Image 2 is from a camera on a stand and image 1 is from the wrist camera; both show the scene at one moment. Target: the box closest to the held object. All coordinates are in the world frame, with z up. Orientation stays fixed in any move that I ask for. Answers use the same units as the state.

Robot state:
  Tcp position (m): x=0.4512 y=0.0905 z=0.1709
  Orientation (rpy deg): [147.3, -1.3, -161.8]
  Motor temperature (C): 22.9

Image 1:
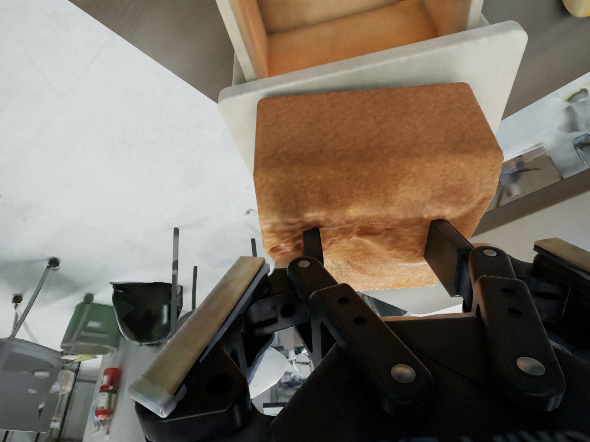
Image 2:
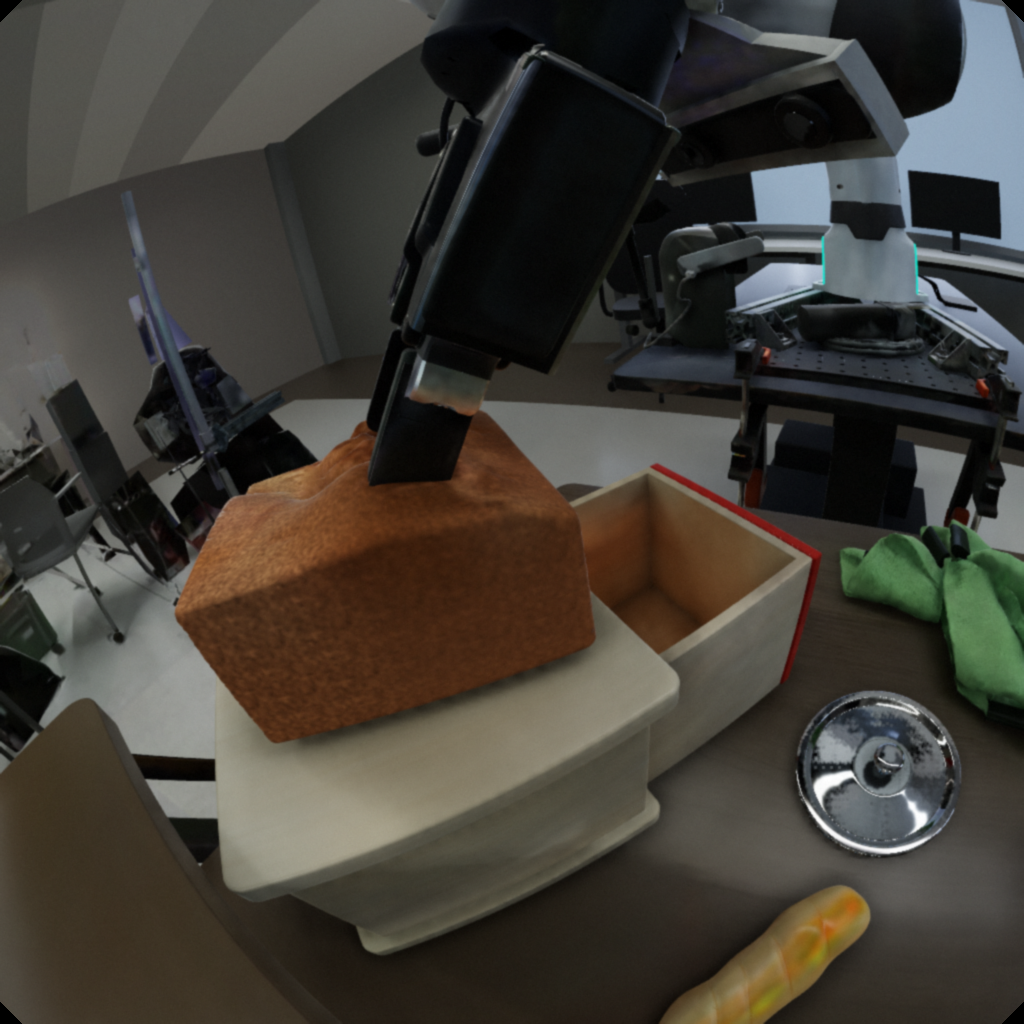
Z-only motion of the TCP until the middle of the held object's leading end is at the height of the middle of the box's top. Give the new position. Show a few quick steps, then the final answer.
Now at x=0.4512 y=0.0905 z=0.1709
Move by x=0.0000 y=0.0000 z=-0.0038
x: 0.4512 + 0.0000 = 0.4512
y: 0.0905 + 0.0000 = 0.0905
z: 0.1709 - 0.0038 = 0.1671
So: x=0.4512 y=0.0905 z=0.1671

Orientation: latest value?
[147.3, -1.3, -161.8]
